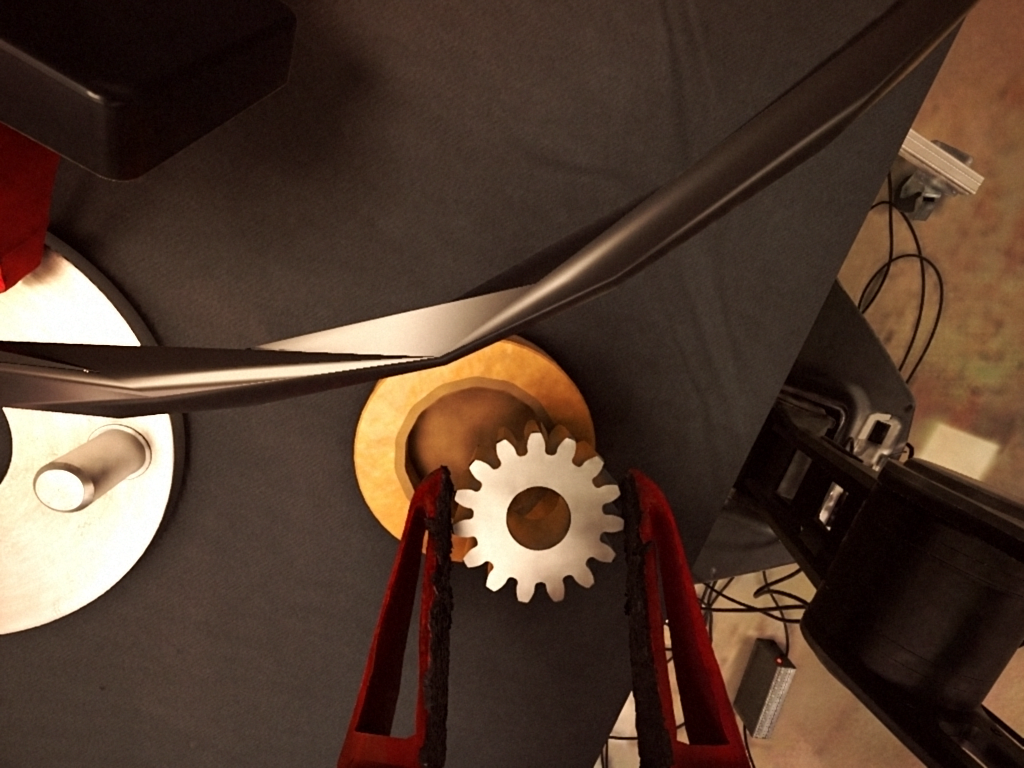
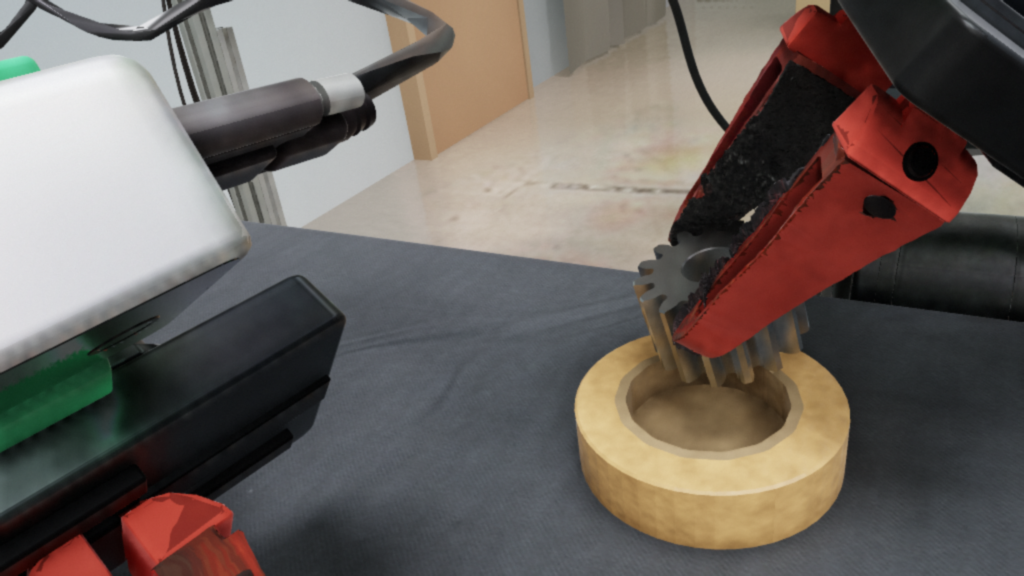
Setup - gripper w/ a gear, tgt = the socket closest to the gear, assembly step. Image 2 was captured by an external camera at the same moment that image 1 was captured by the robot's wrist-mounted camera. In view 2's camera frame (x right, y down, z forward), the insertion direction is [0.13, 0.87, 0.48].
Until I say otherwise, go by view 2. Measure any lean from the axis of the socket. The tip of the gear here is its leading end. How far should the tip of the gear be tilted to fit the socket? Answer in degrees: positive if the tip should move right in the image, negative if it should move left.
-12°
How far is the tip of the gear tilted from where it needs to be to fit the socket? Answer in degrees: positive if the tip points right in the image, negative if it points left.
+12°
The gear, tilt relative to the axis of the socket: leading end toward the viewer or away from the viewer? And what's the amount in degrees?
away, 7°
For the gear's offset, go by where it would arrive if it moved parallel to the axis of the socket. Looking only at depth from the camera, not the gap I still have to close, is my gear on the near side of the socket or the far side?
It's on the far side.
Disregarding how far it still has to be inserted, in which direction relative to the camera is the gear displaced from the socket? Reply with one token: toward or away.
away
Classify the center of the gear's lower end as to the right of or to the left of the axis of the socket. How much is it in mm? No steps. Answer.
right, 6.3 mm
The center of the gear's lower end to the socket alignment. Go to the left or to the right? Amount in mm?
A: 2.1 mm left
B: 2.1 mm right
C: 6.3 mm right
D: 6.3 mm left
D
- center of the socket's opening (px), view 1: (478, 456)
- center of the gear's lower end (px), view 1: (533, 493)
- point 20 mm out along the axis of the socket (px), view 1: (481, 486)
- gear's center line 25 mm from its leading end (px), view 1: (538, 518)
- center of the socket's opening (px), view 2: (706, 397)
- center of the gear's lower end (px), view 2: (729, 335)
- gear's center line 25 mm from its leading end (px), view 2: (710, 264)
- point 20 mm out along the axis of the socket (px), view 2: (705, 336)
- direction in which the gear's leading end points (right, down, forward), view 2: [0.35, 0.78, 0.51]
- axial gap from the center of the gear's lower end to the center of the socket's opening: 10.1 mm
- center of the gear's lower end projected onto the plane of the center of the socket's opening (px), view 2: (729, 364)
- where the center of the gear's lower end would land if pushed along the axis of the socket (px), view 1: (528, 478)
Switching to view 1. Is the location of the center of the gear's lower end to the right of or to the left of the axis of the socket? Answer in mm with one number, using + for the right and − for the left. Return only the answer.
+13.4
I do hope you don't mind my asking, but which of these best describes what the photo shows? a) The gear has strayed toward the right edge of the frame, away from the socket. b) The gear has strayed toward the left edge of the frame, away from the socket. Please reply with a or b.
a
